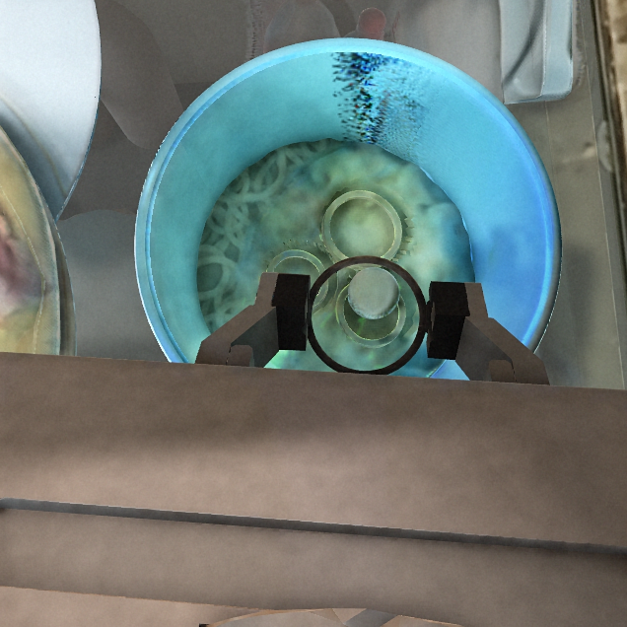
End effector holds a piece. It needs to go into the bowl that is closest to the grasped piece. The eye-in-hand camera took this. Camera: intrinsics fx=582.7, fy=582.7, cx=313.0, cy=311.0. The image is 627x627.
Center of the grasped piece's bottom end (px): (365,317)
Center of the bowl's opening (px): (351,238)
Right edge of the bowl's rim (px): (551,240)
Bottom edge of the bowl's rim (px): (353,446)
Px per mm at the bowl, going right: 2.6
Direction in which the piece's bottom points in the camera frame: [0.07, -0.04, 1.00]
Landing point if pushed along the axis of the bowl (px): (352,327)
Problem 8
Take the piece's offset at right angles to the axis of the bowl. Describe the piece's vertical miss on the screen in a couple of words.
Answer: Too far down
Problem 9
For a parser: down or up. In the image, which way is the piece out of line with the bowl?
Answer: down
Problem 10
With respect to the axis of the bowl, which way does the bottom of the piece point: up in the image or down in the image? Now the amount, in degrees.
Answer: 8.5 degrees up
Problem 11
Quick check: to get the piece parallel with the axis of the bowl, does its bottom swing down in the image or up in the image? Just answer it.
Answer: Down
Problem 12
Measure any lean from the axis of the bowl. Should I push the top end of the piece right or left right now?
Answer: Right
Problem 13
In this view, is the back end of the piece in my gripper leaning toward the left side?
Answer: Yes
